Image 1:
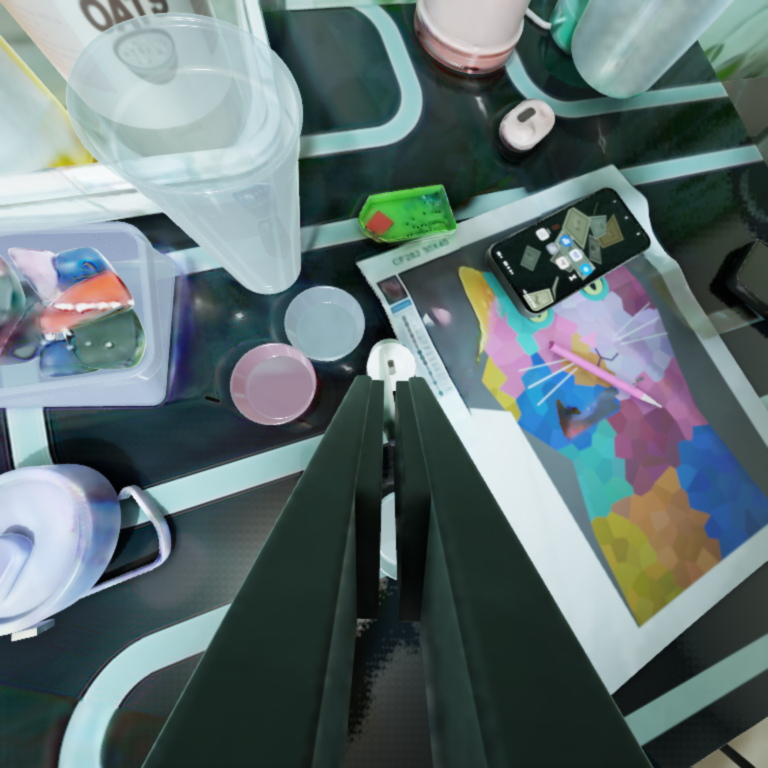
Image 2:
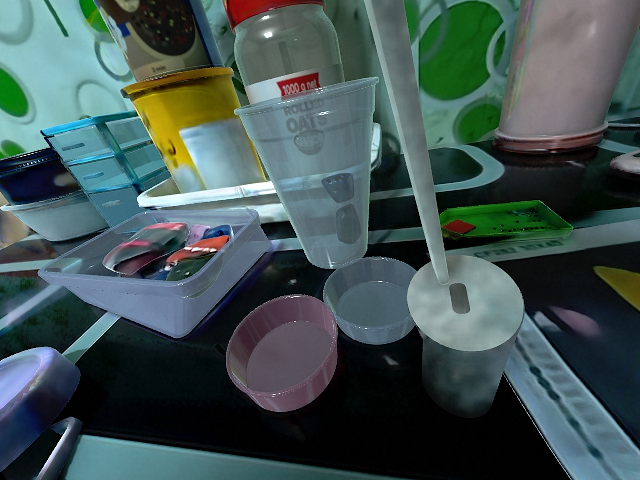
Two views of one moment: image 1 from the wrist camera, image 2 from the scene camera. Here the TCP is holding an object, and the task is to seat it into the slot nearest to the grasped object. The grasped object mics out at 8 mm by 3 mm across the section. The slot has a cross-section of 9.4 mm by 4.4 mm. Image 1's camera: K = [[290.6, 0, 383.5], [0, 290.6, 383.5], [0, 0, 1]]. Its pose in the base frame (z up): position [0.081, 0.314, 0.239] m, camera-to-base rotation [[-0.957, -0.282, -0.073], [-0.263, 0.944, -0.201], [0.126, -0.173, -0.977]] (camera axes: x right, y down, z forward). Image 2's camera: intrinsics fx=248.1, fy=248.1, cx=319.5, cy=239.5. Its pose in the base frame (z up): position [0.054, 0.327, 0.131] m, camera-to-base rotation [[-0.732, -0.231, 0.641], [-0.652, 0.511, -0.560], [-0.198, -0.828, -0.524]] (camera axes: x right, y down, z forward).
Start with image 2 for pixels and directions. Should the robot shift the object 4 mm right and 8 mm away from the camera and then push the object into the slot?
No. That move goes the wrong way. Swing the object's tail end 2.8° away from the camera, pivoting on its leading end. Twist it 11.8° clockwise, as seen from its tail end. Shift the object 4 mm right and 8 mm towards the camera. Then slide it straight in.
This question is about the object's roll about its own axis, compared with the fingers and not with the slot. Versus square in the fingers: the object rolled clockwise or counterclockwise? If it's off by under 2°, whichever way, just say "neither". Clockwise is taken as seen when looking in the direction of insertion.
counterclockwise
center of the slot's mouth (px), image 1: (391, 367)
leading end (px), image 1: (382, 355)
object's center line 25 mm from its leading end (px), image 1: (383, 363)
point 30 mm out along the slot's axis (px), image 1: (393, 376)
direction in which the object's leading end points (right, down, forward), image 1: [-0.02, -0.26, 0.97]
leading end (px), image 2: (440, 273)
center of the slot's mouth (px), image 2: (459, 297)
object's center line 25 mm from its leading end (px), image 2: (431, 230)
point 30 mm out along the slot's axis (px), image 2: (452, 240)
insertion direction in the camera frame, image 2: [0.44, 0.56, 0.70]
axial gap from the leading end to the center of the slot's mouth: 0 mm
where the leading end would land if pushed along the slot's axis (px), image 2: (441, 274)
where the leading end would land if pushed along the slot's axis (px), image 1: (382, 355)
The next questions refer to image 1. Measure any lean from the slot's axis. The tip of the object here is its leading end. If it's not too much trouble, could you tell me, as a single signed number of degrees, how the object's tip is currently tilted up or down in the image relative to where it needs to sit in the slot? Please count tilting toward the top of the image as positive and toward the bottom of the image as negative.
+2.7°
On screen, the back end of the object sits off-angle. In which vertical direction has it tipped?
Down
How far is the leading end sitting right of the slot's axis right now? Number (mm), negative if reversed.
-5
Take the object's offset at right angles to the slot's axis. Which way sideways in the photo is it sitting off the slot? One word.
left
